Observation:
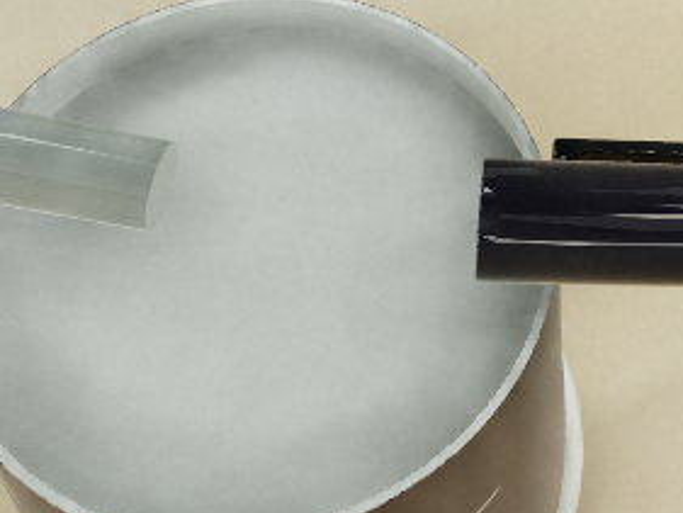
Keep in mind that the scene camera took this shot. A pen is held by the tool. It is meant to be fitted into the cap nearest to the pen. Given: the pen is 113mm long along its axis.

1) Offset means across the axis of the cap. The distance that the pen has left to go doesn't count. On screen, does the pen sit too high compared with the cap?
Yes
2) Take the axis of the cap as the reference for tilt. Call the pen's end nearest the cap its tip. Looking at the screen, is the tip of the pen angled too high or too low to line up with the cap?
Too low
